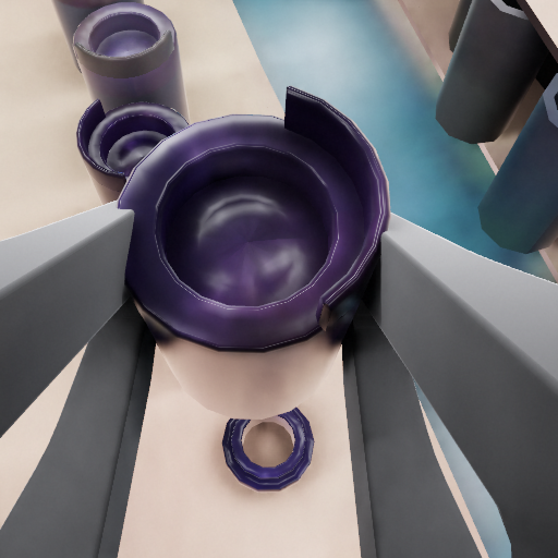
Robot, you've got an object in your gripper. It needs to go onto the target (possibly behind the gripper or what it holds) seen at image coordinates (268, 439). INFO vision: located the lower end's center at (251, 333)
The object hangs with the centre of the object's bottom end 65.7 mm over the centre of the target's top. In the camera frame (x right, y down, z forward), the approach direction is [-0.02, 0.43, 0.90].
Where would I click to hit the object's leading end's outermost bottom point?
(249, 420)
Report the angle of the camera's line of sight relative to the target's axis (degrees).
11.3
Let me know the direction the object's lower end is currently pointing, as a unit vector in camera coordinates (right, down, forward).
[-0.03, 0.37, 0.93]
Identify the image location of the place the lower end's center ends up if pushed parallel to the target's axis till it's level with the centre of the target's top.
(255, 419)
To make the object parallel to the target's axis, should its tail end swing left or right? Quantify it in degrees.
0.4° left
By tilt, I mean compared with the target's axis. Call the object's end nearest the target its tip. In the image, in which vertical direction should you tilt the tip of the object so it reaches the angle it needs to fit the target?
Down
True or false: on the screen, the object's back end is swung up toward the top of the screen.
False
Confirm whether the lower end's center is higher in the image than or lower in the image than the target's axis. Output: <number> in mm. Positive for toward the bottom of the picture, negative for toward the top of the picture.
-5.4
